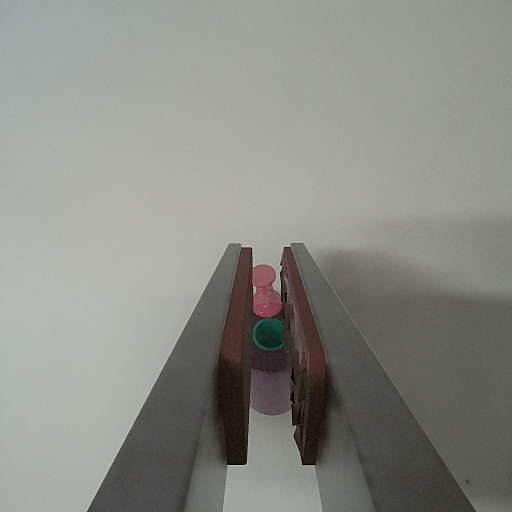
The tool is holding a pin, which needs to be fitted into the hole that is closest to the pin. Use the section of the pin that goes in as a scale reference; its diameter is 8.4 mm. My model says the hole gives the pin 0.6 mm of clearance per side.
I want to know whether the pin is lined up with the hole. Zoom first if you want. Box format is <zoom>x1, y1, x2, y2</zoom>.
<zoom>200, 240, 330, 370</zoom>
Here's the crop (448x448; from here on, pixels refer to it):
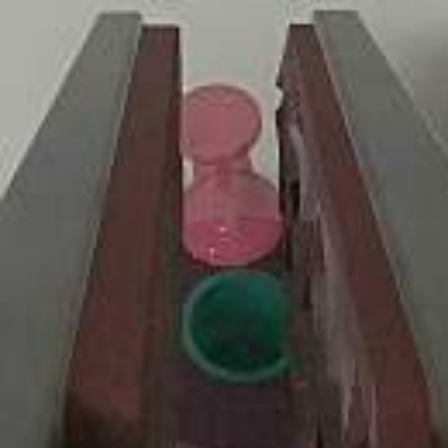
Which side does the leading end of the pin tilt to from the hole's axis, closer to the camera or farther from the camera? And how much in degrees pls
farther, 1°
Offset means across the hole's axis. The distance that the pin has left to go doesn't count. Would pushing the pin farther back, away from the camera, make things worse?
Yes
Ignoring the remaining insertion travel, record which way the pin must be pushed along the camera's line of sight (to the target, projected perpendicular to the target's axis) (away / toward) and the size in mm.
Toward, 2.5 mm
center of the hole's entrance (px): (242, 322)
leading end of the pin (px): (242, 290)
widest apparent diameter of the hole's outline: 107 px
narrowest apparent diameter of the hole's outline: 94 px
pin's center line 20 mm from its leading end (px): (219, 147)
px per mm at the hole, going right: 11.2
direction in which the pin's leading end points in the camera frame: [0.13, 0.72, 0.69]
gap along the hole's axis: 1.2 mm
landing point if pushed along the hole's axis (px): (243, 297)
